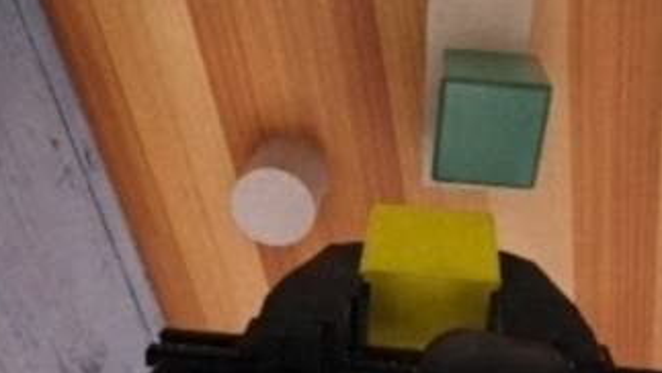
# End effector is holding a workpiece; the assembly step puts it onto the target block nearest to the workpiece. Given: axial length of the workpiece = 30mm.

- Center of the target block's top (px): (489, 136)
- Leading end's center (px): (428, 257)
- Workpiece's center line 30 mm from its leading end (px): (424, 330)
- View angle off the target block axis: 20°
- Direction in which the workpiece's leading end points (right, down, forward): [0.08, -0.55, 0.83]
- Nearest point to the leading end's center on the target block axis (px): (494, 176)
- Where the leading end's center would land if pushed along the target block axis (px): (431, 211)
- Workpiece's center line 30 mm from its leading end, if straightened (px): (423, 328)
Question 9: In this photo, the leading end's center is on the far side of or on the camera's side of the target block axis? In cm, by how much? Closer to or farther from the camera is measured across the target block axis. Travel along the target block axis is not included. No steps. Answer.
Far side, 2.08 cm
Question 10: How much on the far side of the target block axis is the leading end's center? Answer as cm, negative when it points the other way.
2.08
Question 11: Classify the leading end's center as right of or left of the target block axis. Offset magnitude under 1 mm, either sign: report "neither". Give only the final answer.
Left
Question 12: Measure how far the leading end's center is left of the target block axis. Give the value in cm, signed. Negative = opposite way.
1.54
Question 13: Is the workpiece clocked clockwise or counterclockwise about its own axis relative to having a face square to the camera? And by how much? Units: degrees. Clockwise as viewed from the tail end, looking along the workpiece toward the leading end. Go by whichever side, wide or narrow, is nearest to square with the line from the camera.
Clockwise, 2°
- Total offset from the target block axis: 2.59 cm
